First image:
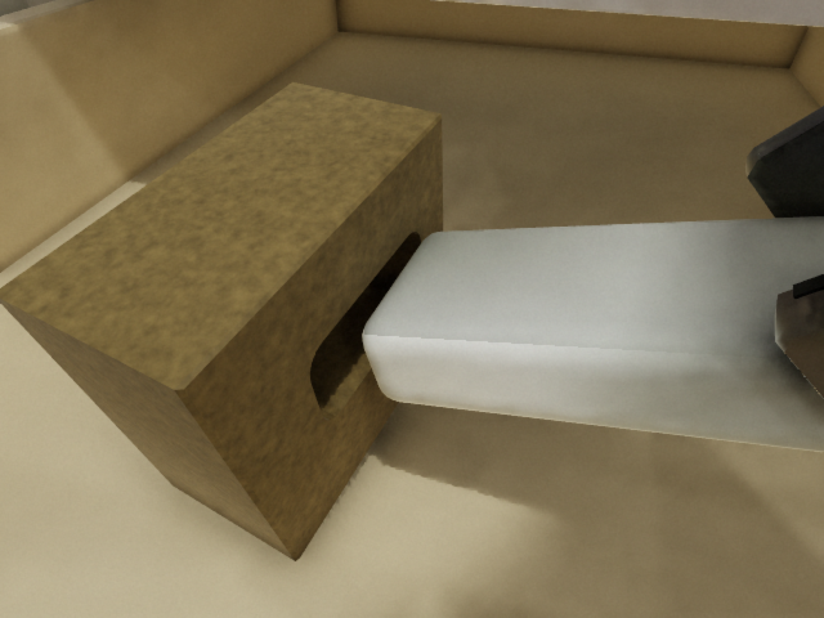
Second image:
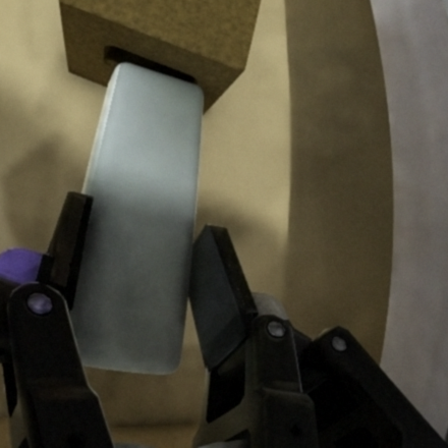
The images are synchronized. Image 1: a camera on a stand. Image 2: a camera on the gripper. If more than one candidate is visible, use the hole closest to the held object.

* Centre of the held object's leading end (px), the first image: [401, 310]
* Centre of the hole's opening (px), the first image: [375, 322]
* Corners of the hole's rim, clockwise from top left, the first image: [419, 221], [423, 294], [327, 430], [304, 364]
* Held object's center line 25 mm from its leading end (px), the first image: [514, 313]
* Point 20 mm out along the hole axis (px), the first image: [459, 355]
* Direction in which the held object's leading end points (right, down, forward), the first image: [-0.90, -0.03, 0.44]
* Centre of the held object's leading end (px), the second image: [156, 82]
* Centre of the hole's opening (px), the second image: [148, 71]
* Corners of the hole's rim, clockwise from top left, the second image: [104, 42], [201, 79], [188, 97], [102, 65]
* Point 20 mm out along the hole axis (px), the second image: [133, 111]
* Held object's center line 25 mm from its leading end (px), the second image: [149, 131]
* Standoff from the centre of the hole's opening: 3.9 mm
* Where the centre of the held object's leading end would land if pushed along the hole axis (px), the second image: [159, 75]
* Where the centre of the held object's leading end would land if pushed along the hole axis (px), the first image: [386, 304]
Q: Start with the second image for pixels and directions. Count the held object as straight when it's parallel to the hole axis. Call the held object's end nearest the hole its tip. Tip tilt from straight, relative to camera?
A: 15.3° away from the camera.
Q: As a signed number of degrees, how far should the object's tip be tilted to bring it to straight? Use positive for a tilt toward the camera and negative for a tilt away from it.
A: +15.3°
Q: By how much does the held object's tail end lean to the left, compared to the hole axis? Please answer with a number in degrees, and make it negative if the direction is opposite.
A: -9.1
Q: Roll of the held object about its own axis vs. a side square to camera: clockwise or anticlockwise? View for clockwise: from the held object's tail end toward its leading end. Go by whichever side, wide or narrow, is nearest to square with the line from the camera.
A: Clockwise
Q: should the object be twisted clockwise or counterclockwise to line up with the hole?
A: counterclockwise
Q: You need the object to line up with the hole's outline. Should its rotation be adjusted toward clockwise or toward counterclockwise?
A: It should be adjusted toward counterclockwise.
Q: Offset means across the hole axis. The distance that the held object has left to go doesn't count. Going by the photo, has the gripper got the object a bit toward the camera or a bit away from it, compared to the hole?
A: A bit toward the camera, 0.9 mm.
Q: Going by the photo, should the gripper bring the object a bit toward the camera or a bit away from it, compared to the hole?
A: A bit away from the camera, 0.9 mm.
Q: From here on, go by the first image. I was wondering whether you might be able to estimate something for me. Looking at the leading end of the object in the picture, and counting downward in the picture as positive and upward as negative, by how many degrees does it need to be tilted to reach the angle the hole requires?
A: -16.3°
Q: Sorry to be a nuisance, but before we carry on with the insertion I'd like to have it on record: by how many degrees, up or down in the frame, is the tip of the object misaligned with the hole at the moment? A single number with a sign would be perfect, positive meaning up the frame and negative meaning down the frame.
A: -16.3°
